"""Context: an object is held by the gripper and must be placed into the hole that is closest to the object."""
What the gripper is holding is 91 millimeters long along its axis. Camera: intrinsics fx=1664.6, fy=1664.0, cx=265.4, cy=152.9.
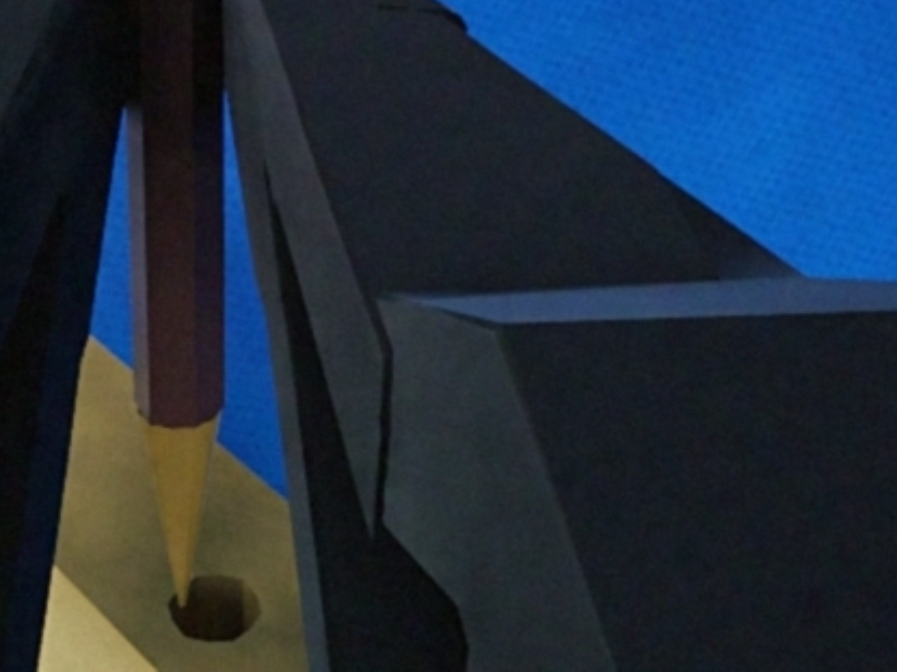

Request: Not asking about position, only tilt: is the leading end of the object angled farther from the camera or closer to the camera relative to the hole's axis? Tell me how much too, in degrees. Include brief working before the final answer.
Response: If it were straight, the object would be seen about 44° from end-on
It's seen about 49° from end-on
Its tail end leans 49 - 44 = 5° farther from the camera, so its leading end points closer to the camera
Answer: Closer, 5°
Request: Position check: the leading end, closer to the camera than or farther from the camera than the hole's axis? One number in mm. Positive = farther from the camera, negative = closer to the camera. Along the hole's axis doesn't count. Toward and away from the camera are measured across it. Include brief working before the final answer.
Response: Leading end at (182,604), hole at (214,607)
Gap along the axis ≈ 2.9 mm
Pushed straight in, it lands at (182,628)
Its miss has a component of 20.0 px closer to the camera
Scale that way ≈ 8.81 px/mm
Offset = 20.0 / 8.81 = 2.3 mm
Answer: -2.3
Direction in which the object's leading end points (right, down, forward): [-0.01, 0.90, 0.43]
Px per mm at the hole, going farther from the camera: 8.7
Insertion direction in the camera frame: [-0.01, 0.86, 0.51]
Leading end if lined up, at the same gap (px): (214,583)
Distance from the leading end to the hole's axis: 3.5 mm
